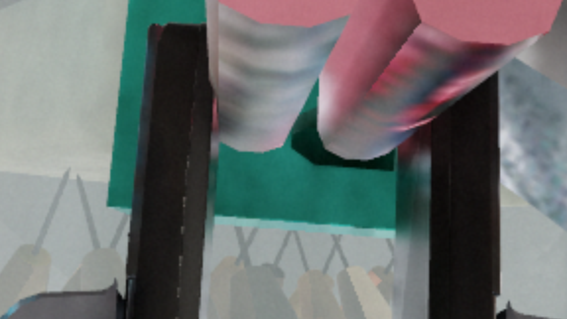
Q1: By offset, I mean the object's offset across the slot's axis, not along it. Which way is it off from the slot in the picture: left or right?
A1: Left

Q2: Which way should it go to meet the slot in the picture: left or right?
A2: Right
